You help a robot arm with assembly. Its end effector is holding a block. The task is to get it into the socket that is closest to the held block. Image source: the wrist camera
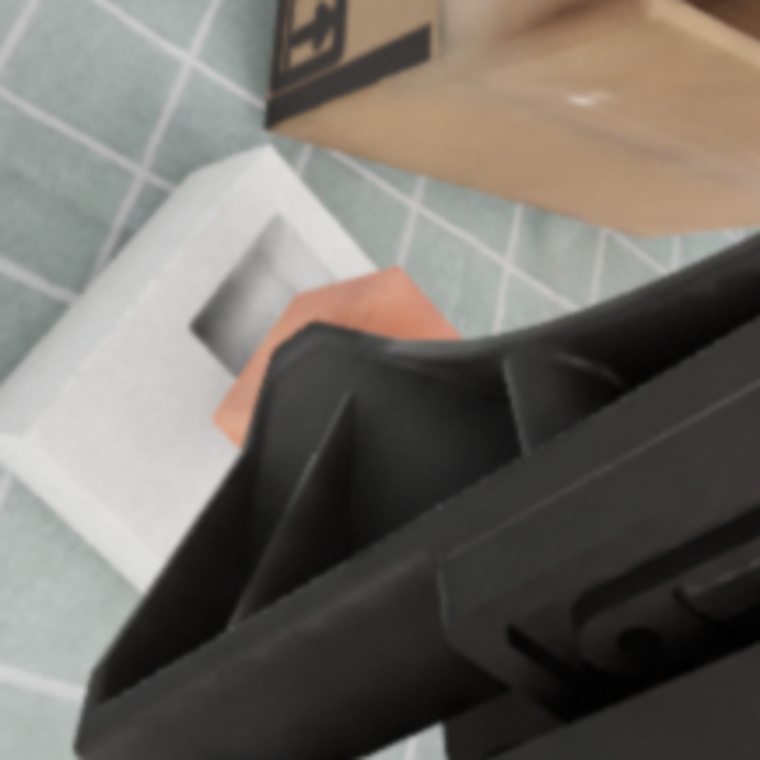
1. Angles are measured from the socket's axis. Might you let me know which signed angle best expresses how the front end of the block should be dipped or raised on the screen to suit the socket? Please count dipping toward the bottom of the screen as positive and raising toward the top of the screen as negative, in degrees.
-4°
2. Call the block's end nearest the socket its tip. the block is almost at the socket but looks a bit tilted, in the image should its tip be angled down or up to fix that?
its tip should be angled up.
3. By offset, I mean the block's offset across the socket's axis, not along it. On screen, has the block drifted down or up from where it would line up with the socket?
Down
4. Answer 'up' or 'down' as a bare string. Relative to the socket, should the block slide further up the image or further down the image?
up
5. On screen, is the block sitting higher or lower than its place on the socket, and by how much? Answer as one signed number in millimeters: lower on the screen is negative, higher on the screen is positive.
-18.9 mm
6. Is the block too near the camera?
Yes
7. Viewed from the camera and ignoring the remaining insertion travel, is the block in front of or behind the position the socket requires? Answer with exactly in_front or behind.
in_front
